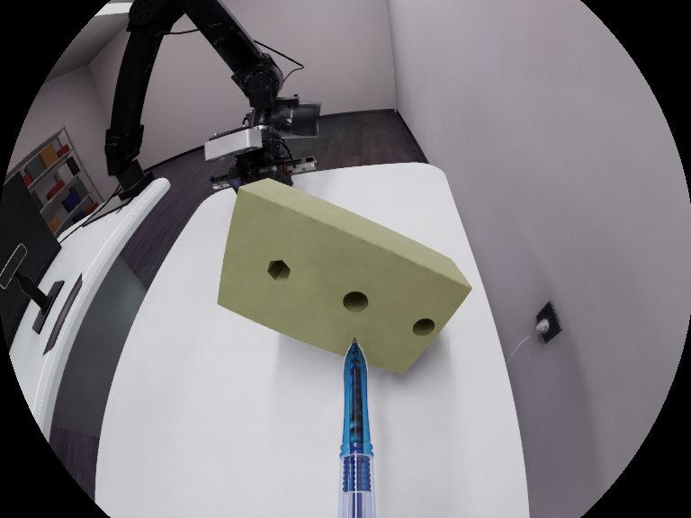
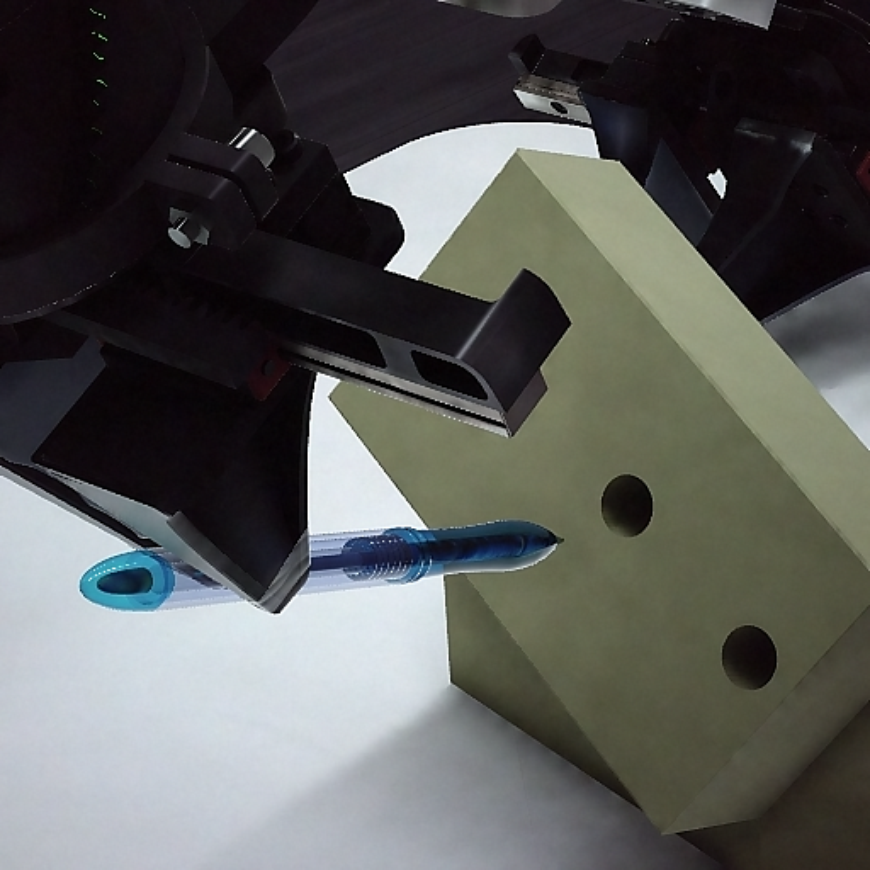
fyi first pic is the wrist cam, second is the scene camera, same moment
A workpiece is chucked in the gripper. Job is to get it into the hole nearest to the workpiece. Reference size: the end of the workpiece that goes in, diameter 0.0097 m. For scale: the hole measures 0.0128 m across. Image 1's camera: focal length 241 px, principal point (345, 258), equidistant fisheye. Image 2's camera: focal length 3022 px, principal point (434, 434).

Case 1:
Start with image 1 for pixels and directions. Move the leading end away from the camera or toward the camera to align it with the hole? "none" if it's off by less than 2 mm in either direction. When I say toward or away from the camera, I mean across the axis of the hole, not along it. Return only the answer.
toward
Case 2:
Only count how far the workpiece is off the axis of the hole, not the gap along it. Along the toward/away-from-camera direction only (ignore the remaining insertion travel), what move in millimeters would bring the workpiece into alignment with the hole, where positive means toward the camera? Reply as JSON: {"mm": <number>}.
{"mm": 6.8}
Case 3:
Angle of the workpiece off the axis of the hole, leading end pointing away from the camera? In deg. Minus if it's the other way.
0
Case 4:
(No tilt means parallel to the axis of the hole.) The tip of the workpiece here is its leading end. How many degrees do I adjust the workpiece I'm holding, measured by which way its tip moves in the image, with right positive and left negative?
3°
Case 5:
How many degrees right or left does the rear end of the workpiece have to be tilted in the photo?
3° left.
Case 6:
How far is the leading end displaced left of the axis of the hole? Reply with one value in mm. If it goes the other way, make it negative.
-0.6
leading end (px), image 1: (354, 337)
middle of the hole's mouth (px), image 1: (355, 302)
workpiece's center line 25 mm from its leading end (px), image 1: (355, 381)
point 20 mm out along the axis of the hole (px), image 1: (353, 328)
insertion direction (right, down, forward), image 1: [0.07, -0.41, 0.91]
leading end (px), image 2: (563, 540)
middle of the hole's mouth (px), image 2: (626, 506)
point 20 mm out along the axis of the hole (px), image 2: (568, 507)
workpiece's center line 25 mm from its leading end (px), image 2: (491, 546)
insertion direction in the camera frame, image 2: [0.62, 0.00, 0.78]
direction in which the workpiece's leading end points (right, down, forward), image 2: [0.58, -0.02, 0.81]
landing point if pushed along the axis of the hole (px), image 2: (618, 537)
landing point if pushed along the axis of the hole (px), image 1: (356, 312)
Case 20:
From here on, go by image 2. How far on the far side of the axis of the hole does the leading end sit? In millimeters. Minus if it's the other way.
2.4
